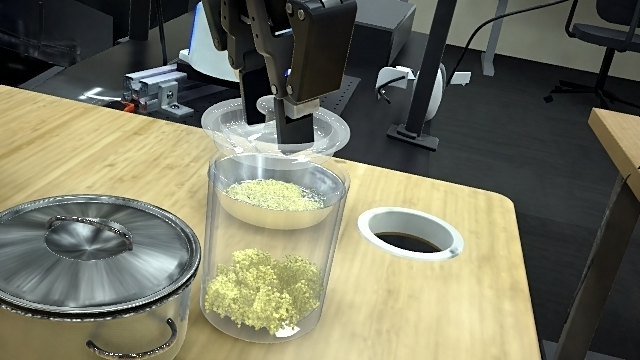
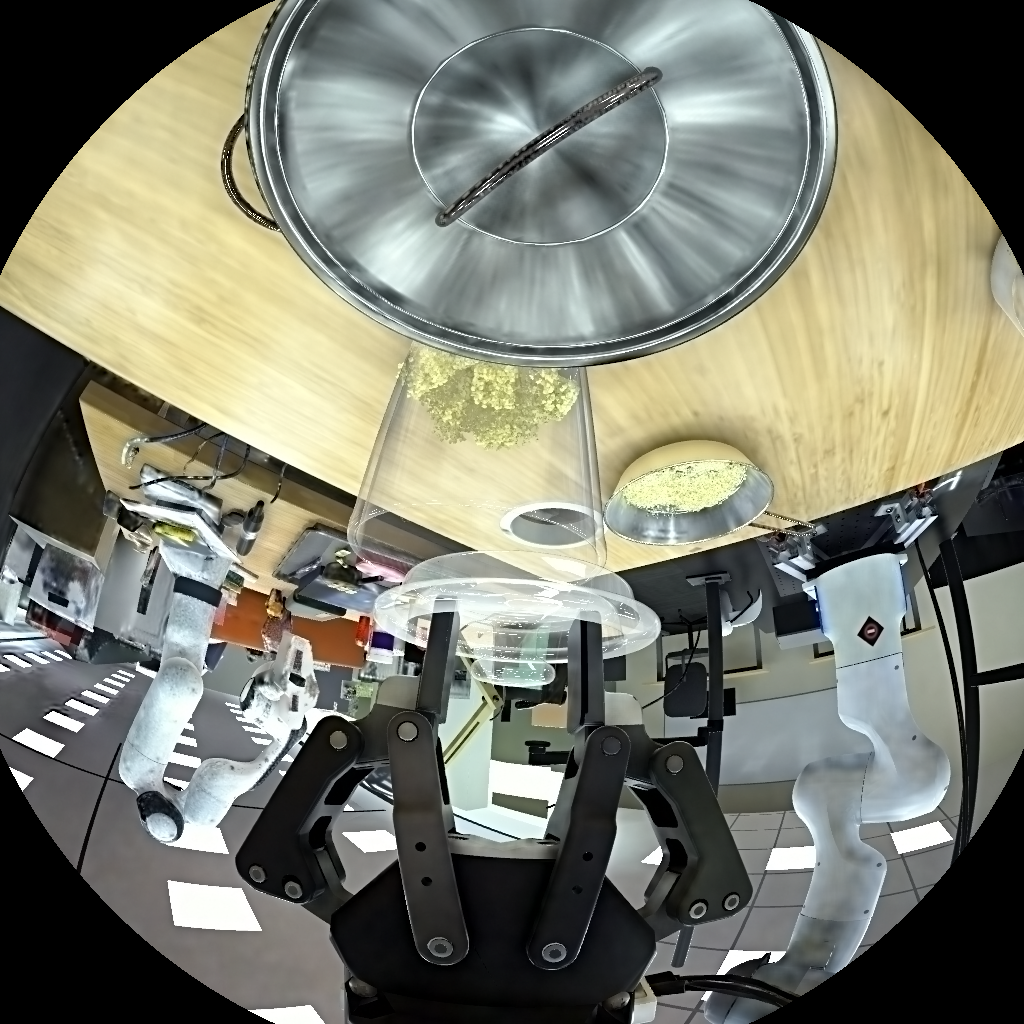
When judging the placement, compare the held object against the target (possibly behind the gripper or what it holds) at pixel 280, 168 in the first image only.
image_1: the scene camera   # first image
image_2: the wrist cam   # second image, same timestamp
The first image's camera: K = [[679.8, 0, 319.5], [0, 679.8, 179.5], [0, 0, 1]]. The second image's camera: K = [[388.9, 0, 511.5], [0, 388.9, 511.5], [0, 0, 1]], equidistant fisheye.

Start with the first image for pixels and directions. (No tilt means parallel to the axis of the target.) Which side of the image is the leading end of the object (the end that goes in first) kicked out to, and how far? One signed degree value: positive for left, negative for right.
-2°
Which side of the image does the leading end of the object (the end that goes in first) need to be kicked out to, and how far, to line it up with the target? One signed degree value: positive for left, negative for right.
2°
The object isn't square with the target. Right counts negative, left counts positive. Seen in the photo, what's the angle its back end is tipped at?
2°
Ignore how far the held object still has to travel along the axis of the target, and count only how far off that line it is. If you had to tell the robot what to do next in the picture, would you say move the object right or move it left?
I'd say move it right.
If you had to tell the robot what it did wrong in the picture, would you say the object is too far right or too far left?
I'd say it's too far left.
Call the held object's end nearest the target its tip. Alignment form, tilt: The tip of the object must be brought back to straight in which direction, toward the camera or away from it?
The tip must be brought back 3° toward the camera.
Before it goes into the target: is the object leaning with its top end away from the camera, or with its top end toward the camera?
toward
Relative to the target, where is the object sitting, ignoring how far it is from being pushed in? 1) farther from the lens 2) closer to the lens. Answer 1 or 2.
1
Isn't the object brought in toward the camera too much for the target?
No
